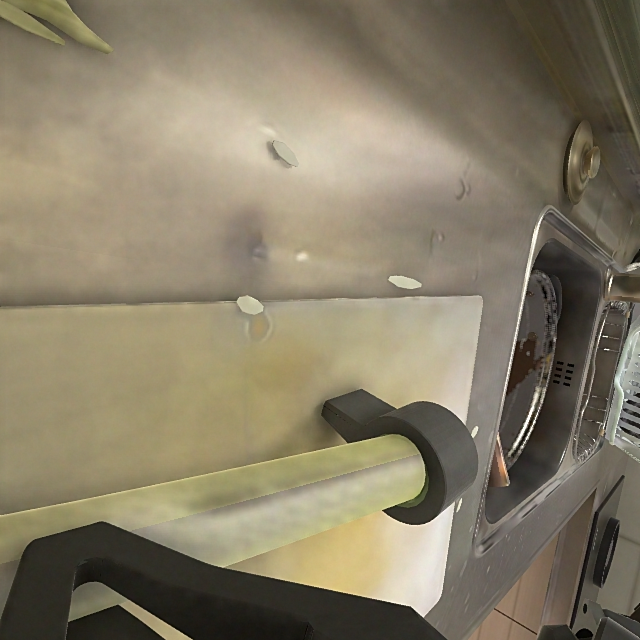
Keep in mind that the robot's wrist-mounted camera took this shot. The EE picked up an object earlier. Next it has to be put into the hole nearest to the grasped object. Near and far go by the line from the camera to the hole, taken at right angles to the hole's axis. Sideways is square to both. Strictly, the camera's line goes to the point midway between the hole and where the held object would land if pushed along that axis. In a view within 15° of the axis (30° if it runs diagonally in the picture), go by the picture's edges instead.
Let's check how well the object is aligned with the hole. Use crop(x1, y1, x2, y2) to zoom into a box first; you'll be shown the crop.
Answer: crop(180, 370, 450, 640)
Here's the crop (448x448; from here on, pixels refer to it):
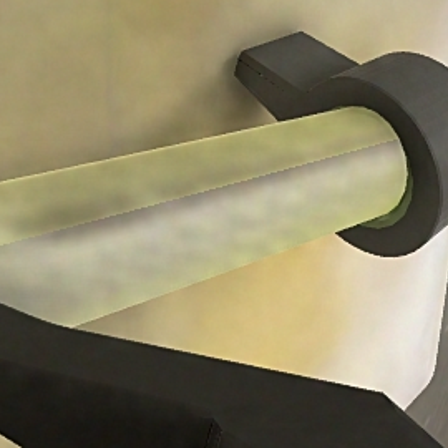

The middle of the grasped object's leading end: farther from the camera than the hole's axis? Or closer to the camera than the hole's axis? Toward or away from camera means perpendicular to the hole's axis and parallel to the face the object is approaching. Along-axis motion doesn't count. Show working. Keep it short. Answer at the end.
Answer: Leading end at (364, 160), hole at (358, 166)
Gap along the axis ≈ 2.6 mm
Pushed straight in, it lands at (370, 156)
Its miss has a component of 14.6 px closer to the camera
Scale that way ≈ 2.86 px/mm
Offset = 14.6 / 2.86 = 5.1 mm
Final answer: closer

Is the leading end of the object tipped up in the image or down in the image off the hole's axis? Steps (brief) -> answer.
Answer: Leading end at (364, 160)
50 mm back along its center line: (215, 197)
If it were straight, that would be at (226, 242)
The difference has a component of 44.9 px up in the image
At about 5.14 px/mm, that's 44.9 / 5.14 = 8.7 mm
Its rear end leans asin(8.7 / 50) = 10° that way, so its leading end points down in the image
Final answer: down

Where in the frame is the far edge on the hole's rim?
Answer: (325, 186)

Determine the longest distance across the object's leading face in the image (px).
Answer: 111 px

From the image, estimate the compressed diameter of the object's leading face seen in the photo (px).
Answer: 80 px

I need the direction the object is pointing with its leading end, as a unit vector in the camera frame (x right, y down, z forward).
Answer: [0.75, 0.08, 0.66]

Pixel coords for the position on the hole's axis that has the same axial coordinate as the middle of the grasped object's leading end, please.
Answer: (353, 169)
